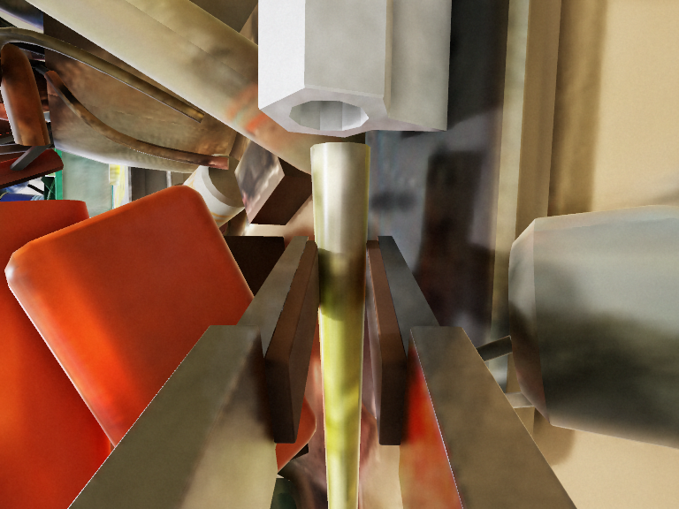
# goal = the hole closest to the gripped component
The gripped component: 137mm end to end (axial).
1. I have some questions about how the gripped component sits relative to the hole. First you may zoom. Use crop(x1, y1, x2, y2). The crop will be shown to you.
crop(130, 0, 510, 380)
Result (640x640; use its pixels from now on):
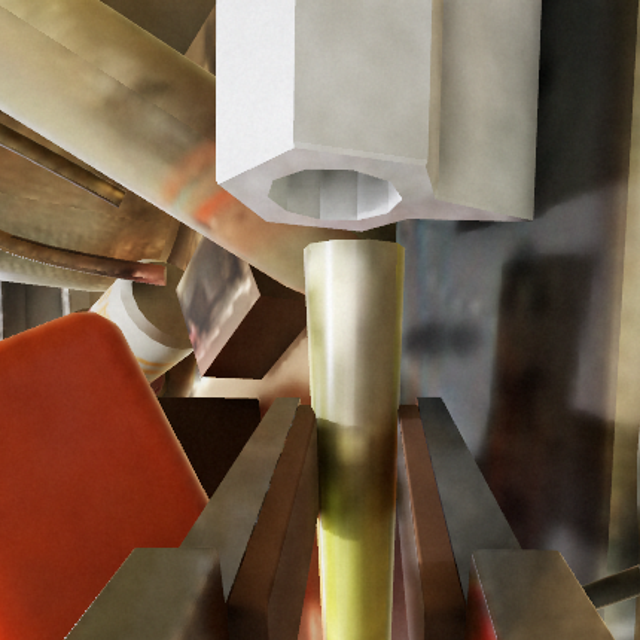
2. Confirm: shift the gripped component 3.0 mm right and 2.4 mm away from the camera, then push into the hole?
Not yet. That move goes the wrong way. Swing the gripped component's rear end 6° towards the camera, pivoting on its leading end. Shift the gripped component 3.0 mm left and 2.4 mm away from the camera. Then slide it straight in.
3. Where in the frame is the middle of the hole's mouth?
(334, 197)
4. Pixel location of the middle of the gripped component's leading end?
(354, 248)
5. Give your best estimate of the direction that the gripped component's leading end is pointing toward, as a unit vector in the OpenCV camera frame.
[-0.01, -0.99, -0.17]
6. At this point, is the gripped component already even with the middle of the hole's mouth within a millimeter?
No
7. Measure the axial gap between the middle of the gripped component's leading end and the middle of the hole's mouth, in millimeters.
7.8 mm
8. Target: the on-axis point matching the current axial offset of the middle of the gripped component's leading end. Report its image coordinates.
(333, 252)
